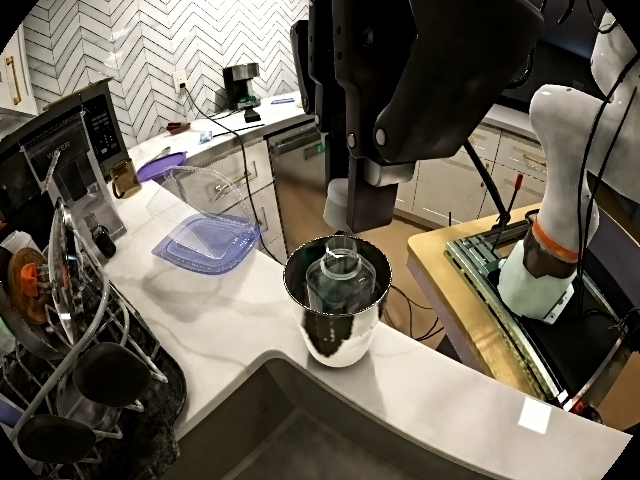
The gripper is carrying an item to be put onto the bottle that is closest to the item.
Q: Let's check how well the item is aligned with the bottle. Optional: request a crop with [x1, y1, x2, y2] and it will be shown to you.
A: [300, 180, 400, 280]
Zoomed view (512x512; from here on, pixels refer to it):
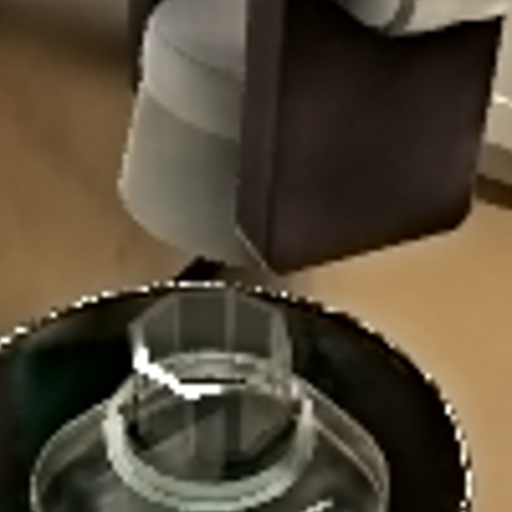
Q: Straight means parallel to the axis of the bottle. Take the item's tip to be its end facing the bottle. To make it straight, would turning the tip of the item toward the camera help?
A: No
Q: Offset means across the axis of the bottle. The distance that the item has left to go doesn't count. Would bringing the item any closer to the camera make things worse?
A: No
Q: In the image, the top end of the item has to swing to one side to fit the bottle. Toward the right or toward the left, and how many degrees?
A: Toward the left, 11°
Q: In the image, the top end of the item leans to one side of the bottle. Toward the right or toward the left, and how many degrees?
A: Toward the right, 11°
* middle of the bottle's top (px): (209, 338)
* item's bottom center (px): (232, 203)
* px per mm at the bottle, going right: 9.3
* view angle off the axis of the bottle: 48°
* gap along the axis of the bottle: 16.7 mm
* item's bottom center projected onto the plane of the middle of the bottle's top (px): (231, 328)
